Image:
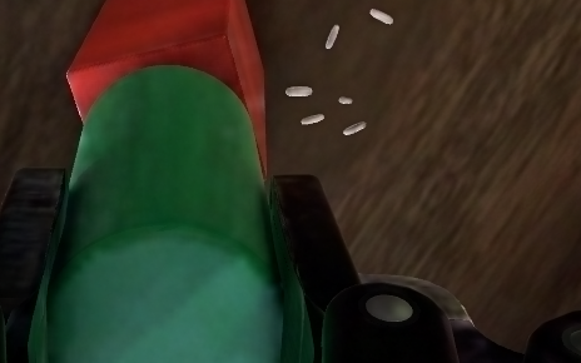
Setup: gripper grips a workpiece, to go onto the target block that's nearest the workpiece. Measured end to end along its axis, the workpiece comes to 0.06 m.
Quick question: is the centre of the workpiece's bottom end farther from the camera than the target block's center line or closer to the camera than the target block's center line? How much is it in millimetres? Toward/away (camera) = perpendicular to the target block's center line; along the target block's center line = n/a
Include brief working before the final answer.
Leading end at (168, 142), target block at (168, 128)
Gap along the axis ≈ 5.8 mm
Pushed straight on, it lands at (171, 129)
Its miss has a component of 0.2 px farther from the camera
Scale that way ≈ 5.26 px/mm
Offset = 0.2 / 5.26 = 0.0 mm
So: 0.0 mm

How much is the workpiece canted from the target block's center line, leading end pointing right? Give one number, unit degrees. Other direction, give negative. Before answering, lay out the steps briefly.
Leading end at (168, 142)
50 mm back along its center line: (167, 299)
If it were straight, that would be at (137, 300)
The difference has a component of 29.5 px right
At about 8.15 px/mm, that's 29.5 / 8.15 = 3.6 mm
Its back end leans asin(3.6 / 50) = 4° that way, so its leading end points left
So: -4

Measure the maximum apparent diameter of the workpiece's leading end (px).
172 px

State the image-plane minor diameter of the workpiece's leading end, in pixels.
154 px

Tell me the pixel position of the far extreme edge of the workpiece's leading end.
(153, 217)

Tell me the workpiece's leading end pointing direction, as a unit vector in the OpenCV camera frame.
[-0.12, -0.36, 0.93]
